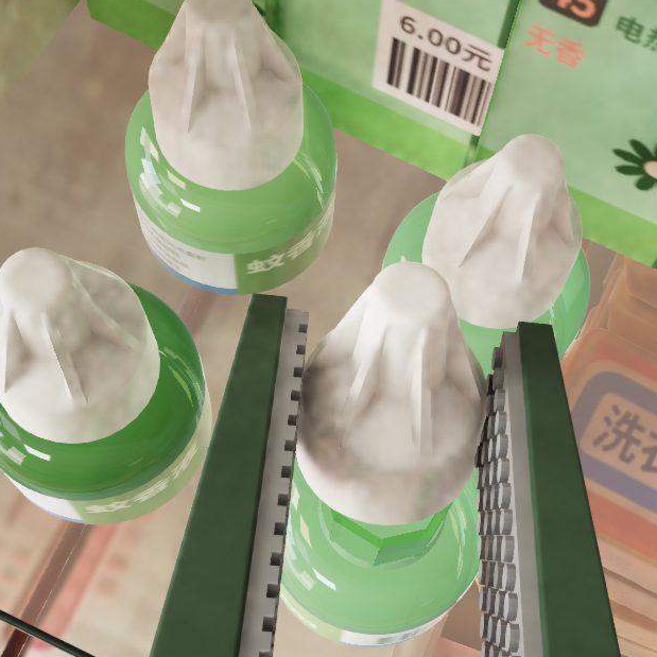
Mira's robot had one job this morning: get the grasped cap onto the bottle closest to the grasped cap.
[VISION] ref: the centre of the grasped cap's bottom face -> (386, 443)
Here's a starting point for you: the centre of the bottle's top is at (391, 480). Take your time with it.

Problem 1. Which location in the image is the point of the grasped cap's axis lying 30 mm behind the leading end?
(405, 331)
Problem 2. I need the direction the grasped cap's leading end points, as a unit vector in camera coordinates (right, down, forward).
[-0.14, 0.55, 0.82]
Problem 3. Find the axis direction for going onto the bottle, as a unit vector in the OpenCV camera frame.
[-0.14, 0.34, 0.93]
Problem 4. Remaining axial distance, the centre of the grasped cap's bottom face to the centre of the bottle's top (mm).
Hard to tell from nearly end-on: roughly 0 to 20 mm. A side view would settle it.
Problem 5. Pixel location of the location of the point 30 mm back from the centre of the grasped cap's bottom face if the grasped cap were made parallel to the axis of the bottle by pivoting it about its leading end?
(403, 381)
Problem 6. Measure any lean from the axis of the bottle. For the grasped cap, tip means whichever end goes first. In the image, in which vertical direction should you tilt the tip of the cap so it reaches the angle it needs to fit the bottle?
Up
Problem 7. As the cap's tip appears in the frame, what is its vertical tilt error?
Tip tilted down
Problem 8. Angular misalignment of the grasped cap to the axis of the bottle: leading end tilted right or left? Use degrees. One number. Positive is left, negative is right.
0
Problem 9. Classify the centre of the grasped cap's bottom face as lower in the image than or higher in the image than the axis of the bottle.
higher
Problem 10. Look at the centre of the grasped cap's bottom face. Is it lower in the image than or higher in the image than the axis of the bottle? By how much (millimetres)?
higher, 3.1 mm
